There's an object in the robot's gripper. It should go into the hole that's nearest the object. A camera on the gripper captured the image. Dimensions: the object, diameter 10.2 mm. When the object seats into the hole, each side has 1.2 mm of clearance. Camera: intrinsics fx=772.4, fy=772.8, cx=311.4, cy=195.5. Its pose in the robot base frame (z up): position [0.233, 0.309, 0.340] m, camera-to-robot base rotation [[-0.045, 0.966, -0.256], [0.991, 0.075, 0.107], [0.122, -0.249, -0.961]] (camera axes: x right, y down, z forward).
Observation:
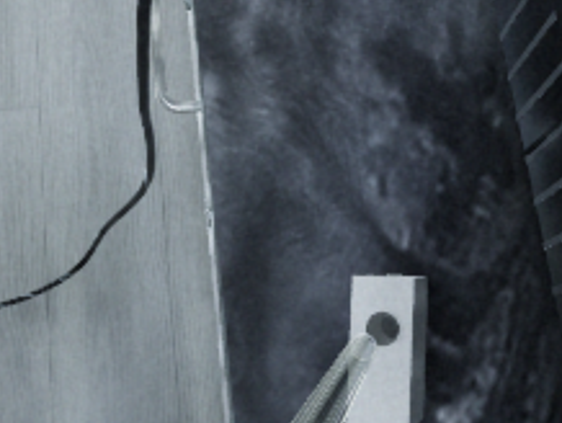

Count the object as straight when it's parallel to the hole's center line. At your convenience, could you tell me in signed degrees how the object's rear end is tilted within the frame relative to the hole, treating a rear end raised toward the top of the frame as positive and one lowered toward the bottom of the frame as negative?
-5°
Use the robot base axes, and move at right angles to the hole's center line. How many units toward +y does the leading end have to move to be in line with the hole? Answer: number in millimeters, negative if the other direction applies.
+4.0
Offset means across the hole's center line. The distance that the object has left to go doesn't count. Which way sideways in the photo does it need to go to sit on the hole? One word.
right
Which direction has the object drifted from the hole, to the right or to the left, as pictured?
It has drifted to the left.
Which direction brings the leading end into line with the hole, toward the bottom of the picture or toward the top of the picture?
up
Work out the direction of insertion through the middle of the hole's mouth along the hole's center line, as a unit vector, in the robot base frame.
[-0.17, 0.40, -0.90]
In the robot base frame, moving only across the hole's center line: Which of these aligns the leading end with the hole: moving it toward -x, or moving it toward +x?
-x
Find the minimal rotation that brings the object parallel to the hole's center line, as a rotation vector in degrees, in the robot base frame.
[6, -5, -3]
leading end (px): (363, 346)
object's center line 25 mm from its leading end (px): (354, 361)
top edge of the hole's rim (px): (382, 311)
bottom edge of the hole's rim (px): (382, 346)
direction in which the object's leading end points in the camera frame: [0.18, 0.00, 0.98]
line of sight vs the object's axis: 13°
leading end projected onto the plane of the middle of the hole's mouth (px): (369, 344)
